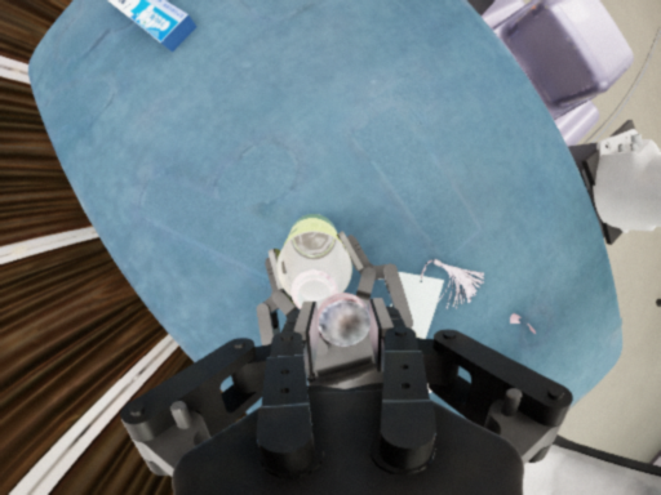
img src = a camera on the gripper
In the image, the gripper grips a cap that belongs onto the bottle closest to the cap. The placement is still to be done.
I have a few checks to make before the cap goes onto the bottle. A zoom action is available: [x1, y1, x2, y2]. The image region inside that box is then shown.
[260, 220, 410, 370]
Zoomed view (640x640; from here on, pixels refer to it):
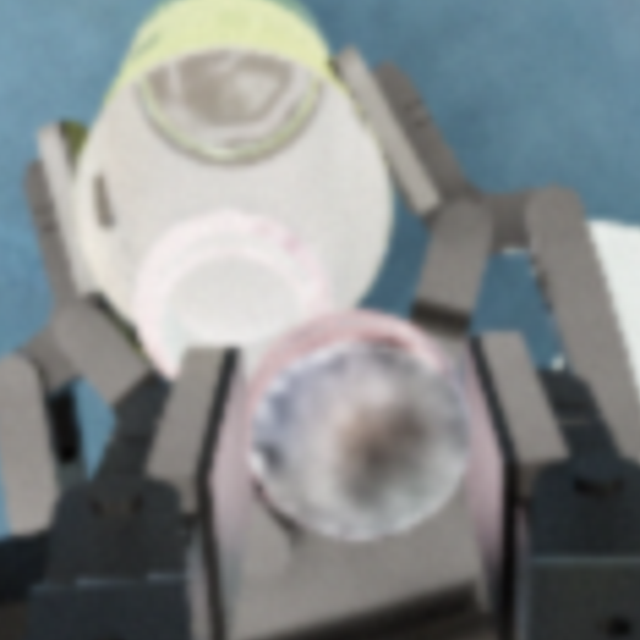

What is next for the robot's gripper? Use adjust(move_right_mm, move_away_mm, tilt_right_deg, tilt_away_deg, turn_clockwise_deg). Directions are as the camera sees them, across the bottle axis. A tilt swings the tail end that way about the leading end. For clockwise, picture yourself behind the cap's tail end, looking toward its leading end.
adjust(-17.2, -0.2, 1, -1, 0)

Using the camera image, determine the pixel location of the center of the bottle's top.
(233, 325)

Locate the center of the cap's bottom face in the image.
(354, 414)

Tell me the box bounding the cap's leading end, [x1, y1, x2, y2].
[244, 310, 465, 511]

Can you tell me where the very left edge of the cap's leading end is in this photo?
(243, 408)

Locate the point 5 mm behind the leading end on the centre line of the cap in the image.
(355, 431)

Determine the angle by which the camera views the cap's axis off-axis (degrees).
25

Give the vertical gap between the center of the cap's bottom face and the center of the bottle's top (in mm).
30.1

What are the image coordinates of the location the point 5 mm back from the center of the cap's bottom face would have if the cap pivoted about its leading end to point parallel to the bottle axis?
(356, 430)

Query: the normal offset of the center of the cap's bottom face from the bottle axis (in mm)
17.2
